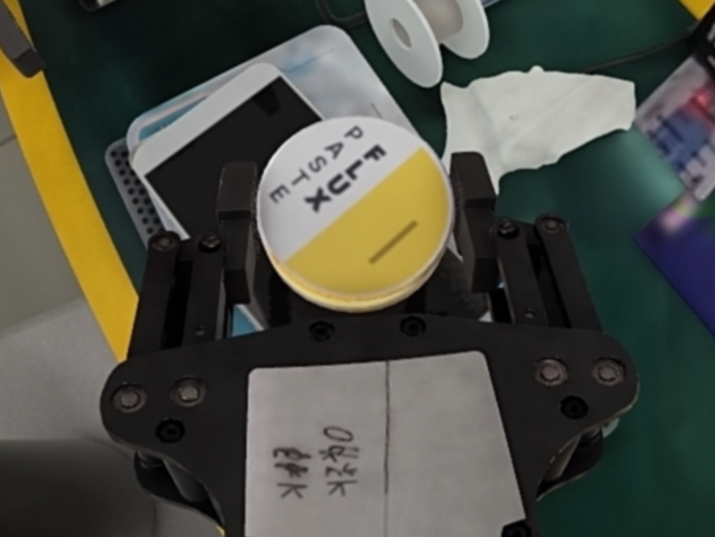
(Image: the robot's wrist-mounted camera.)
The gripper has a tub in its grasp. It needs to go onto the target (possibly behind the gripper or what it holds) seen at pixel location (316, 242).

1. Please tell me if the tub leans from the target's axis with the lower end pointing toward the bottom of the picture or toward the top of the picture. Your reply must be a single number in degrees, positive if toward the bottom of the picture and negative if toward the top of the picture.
2
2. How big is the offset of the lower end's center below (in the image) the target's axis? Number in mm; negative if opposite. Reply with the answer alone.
5.9
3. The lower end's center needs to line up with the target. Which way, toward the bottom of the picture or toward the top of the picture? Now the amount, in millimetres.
Up, 5.9 mm
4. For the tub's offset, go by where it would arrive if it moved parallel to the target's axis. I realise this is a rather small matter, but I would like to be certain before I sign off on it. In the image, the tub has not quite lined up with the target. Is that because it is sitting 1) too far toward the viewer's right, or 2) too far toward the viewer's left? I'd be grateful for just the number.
1
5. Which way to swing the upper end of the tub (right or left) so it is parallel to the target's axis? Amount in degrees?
Right, 1 degree
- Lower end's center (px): (354, 223)
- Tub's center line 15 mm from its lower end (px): (355, 204)
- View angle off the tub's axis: 18 degrees
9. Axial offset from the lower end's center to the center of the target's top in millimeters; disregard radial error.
Can't tell exactly from nearly end-on: roughly 35 to 58 mm. A side view would settle it.
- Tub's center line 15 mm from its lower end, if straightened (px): (356, 206)
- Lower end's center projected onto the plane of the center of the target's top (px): (350, 259)
